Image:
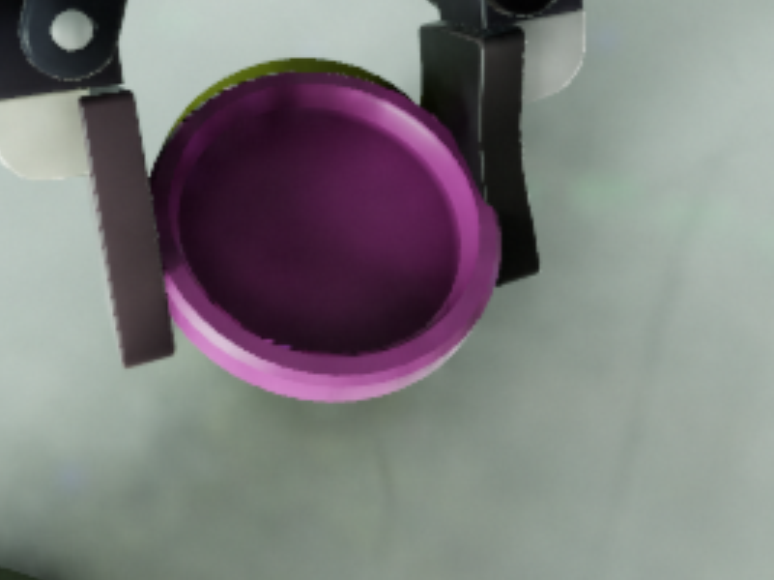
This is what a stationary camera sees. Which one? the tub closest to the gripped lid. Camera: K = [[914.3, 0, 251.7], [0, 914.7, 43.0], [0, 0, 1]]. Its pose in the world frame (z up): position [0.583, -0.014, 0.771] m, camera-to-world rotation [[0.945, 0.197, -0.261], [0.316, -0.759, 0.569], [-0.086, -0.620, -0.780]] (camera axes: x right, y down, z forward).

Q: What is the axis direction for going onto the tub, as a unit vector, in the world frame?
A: [0.00, 0.00, -1.00]
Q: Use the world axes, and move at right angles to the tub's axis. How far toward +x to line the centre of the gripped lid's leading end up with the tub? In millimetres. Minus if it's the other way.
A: -6.1
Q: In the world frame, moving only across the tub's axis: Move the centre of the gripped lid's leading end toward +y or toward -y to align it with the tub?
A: +y
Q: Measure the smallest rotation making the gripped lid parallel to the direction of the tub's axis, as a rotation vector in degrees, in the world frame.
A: [6, -8, 0]
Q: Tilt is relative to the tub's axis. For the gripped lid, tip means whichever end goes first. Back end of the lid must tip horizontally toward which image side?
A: Left
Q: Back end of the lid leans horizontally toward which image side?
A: Right
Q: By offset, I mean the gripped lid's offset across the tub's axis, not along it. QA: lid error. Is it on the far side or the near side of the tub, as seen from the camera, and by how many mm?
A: Near side, 12.1 mm
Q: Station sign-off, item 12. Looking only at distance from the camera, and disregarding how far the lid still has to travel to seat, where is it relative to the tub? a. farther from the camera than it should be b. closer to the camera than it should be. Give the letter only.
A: b
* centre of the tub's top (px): x=300, y=174
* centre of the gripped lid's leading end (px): x=317, y=228
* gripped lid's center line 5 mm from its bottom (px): x=322, y=210
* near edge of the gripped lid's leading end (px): x=333, y=404
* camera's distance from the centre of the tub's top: 14.6 cm
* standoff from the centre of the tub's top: 5.2 mm
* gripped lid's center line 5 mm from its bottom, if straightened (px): x=316, y=212
